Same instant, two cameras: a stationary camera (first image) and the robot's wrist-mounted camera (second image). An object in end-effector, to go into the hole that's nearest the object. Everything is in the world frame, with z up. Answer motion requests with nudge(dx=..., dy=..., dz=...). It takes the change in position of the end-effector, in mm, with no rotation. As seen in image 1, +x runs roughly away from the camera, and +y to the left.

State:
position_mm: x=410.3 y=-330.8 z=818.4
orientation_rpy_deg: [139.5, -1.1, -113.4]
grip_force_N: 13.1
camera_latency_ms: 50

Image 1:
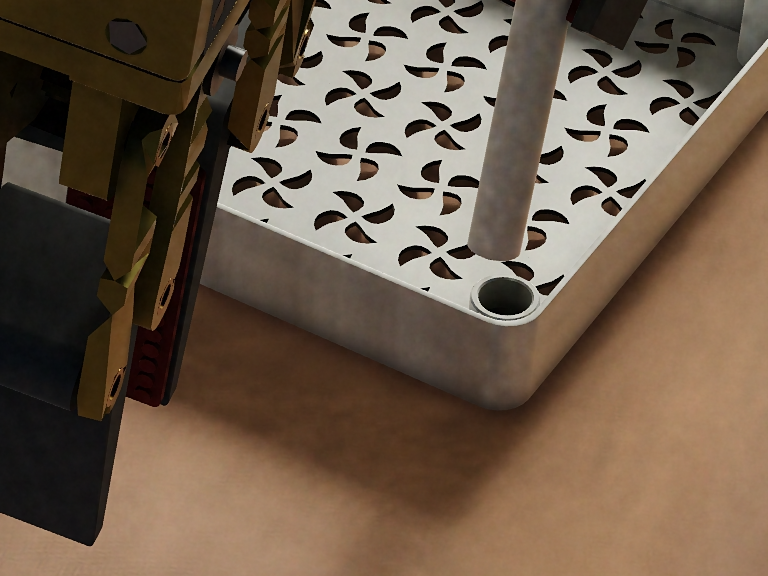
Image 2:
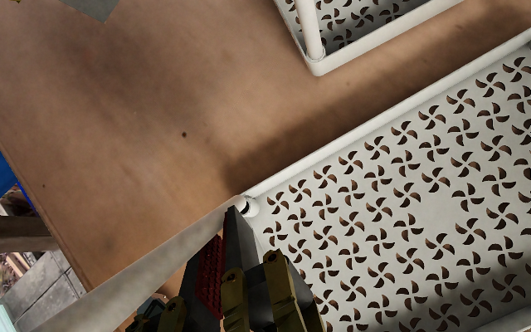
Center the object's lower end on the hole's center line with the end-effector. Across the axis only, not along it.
nudge(dx=-0.1, dy=-3.6, dz=0.0)
